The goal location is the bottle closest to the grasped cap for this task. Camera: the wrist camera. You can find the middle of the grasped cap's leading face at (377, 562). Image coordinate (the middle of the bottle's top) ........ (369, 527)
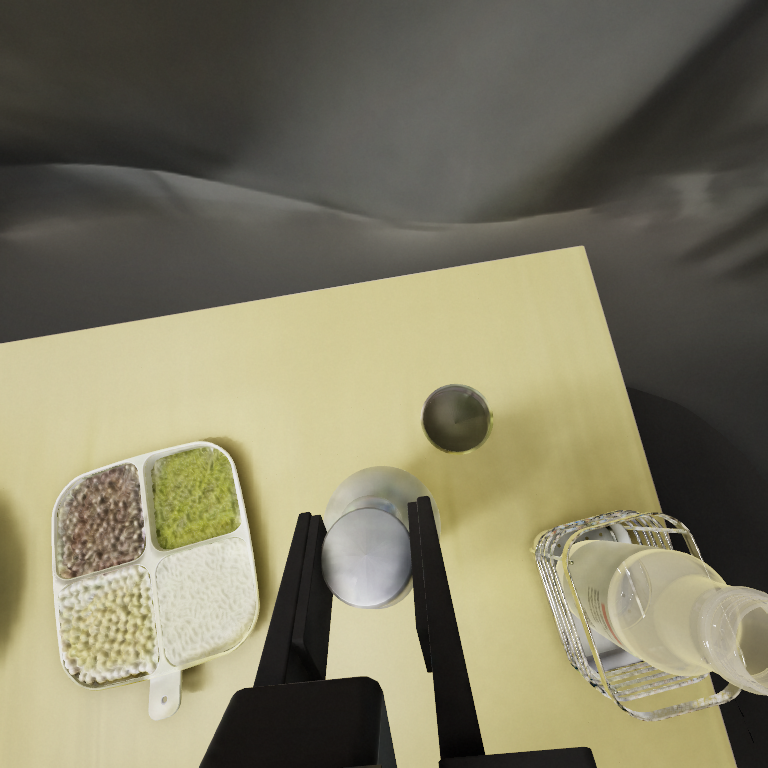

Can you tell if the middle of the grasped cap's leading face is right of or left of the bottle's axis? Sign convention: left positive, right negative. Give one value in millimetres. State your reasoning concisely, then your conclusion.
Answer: Leading end at (377, 562), bottle at (369, 527)
Gap along the axis ≈ 37.8 mm
Pushed straight on, it lands at (385, 553)
Its miss has a component of 16.1 px right
Scale that way ≈ 2.35 px/mm
Offset = 16.1 / 2.35 = 6.9 mm
Final answer: -6.9
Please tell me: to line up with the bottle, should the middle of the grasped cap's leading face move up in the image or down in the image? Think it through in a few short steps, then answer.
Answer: Leading end at (377, 562), bottle at (369, 527)
Gap along the axis ≈ 37.8 mm
Pushed straight on, it lands at (385, 553)
Its miss has a component of 25.9 px down in the image
Scale that way ≈ 2.49 px/mm
Offset = 25.9 / 2.49 = 10.4 mm
Final answer: Up
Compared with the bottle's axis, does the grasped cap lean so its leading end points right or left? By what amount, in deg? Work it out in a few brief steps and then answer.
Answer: Leading end at (377, 562)
20 mm back along its center line: (367, 556)
If it were straight, that would be at (371, 568)
The difference has a component of 4.6 px left
At about 3.3 px/mm, that's 4.6 / 3.3 = 1.4 mm
Its back end leans asin(1.4 / 20) = 4° that way, so its leading end points right
Final answer: 4° right
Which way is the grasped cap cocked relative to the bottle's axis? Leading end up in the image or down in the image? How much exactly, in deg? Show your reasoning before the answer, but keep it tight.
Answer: Leading end at (377, 562)
20 mm back along its center line: (367, 556)
If it were straight, that would be at (371, 568)
The difference has a component of 12.4 px up in the image
At about 3.54 px/mm, that's 12.4 / 3.54 = 3.5 mm
Its back end leans asin(3.5 / 20) = 10° that way, so its leading end points down in the image
Final answer: 10° down
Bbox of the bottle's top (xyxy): [338, 495, 401, 561]
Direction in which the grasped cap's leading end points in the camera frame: [0.14, 0.44, 0.89]
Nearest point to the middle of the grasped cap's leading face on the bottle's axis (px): (358, 530)
